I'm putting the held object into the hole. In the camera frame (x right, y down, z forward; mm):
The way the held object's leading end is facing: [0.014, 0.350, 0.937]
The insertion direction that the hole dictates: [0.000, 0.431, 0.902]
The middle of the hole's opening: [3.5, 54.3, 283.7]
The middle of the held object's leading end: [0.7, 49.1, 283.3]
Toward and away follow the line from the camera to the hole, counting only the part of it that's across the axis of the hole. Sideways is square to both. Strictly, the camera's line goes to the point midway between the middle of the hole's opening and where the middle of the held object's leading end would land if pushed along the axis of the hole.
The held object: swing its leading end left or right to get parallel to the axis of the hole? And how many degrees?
left, 1 degree
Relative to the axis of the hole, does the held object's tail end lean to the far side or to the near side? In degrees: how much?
near side, 5 degrees
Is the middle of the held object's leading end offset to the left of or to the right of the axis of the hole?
left
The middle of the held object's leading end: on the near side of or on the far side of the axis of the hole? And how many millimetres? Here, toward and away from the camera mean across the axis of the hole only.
far side, 4.4 mm
